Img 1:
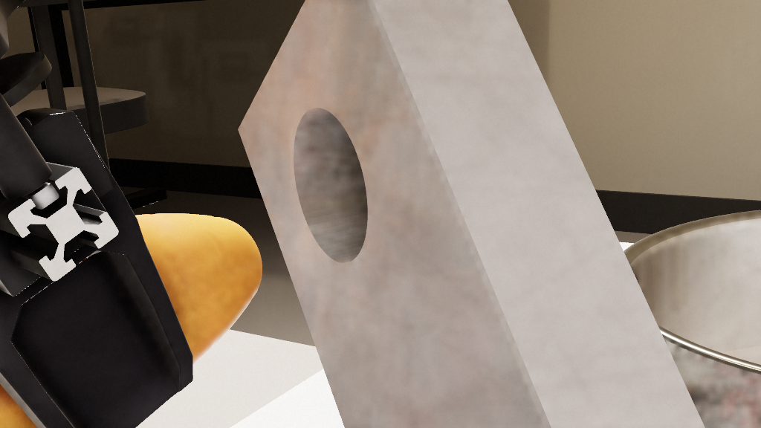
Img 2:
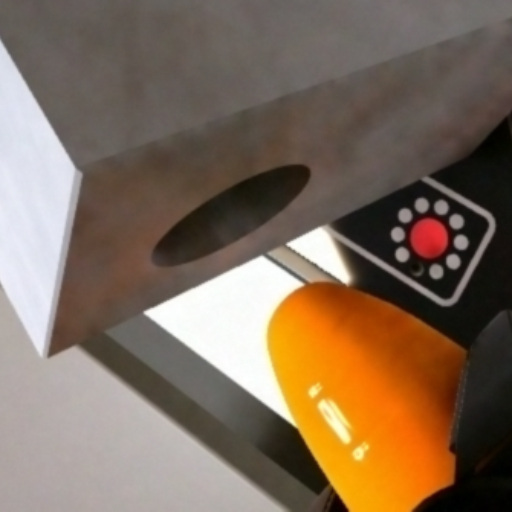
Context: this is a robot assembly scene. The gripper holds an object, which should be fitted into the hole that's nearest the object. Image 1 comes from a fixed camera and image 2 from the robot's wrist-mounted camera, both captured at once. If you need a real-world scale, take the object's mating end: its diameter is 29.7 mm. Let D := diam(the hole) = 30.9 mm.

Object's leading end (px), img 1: [251, 250]
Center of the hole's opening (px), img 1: [328, 186]
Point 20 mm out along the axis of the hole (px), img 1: [232, 206]
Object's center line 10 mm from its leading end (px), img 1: [208, 269]
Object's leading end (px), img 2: [285, 298]
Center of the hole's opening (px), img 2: [234, 216]
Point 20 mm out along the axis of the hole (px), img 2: [294, 313]
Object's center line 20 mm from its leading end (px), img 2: [360, 376]
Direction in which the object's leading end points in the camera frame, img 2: [-0.71, -0.69, 0.13]
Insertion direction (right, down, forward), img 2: [-0.55, -0.81, 0.19]
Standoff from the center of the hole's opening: 14.9 mm
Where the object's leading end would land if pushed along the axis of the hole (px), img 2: [244, 233]
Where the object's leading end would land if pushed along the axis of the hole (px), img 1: [318, 234]
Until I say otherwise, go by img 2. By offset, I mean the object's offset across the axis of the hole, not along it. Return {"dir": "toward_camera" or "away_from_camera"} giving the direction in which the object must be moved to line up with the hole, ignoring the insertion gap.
{"dir": "toward_camera"}
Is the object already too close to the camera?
No
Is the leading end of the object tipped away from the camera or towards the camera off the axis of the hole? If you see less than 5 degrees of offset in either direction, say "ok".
ok
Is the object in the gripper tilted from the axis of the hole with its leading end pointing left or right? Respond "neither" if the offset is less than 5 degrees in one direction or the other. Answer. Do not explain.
Left
